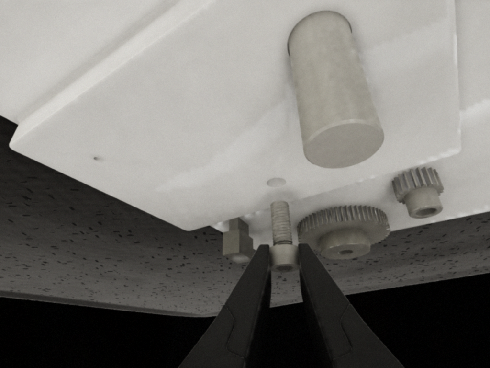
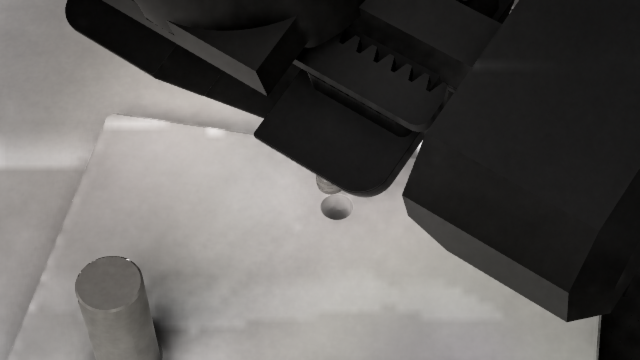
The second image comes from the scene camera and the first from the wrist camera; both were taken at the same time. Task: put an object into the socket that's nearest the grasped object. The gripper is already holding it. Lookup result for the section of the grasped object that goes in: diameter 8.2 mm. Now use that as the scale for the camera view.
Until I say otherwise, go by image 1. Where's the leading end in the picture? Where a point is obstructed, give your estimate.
(279,204)

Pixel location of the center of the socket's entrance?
(276,183)

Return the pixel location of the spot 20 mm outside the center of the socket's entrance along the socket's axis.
(279,222)

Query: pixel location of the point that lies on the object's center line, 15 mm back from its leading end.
(282,236)

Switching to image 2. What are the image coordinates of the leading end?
(331,182)

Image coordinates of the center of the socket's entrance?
(336,206)

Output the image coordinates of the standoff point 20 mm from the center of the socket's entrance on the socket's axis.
(337,162)

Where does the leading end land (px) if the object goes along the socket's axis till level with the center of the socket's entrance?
(331,209)

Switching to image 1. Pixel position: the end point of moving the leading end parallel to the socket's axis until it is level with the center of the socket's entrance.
(277,180)

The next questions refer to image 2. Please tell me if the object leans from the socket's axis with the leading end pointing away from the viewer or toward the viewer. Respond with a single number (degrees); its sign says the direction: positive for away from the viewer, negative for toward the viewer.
0

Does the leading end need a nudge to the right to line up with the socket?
Yes

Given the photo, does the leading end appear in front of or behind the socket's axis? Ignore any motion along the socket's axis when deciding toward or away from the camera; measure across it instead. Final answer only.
In front

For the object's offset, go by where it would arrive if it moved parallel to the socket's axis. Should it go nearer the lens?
No
